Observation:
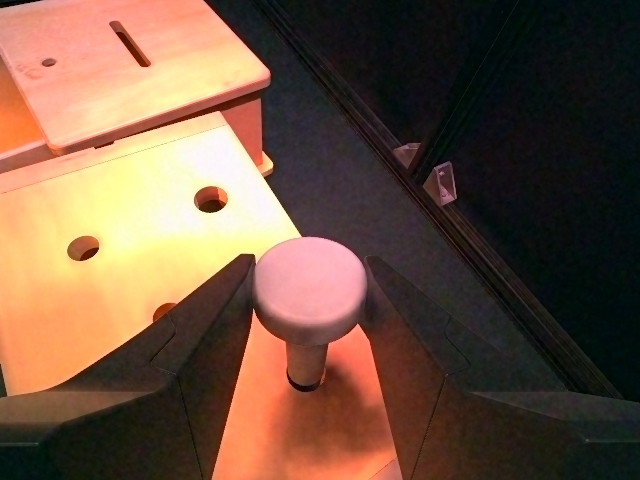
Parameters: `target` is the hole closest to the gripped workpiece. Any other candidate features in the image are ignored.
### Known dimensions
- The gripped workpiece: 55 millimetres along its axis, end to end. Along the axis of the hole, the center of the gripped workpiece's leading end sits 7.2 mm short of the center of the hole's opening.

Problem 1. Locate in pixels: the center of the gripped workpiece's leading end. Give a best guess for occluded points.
[305, 368]
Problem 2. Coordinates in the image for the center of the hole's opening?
[306, 370]
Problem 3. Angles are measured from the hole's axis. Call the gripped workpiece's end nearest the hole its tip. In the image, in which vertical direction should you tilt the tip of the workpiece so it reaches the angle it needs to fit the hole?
Up
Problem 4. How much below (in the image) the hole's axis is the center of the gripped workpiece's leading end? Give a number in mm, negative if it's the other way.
0.2
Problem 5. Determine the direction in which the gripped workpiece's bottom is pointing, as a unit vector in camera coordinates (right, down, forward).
[-0.05, 0.73, 0.69]
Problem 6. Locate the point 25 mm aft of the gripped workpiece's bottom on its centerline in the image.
[307, 332]
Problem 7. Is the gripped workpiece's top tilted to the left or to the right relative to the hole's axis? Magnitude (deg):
left, 4.2 degrees
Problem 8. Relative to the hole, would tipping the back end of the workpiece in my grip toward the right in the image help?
Yes
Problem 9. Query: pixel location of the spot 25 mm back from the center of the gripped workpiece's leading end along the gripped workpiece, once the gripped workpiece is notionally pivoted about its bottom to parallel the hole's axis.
[313, 355]
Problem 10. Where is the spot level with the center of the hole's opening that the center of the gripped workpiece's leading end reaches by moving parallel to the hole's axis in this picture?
[304, 371]
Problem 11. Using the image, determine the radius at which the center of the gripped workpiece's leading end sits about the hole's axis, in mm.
0.8 mm
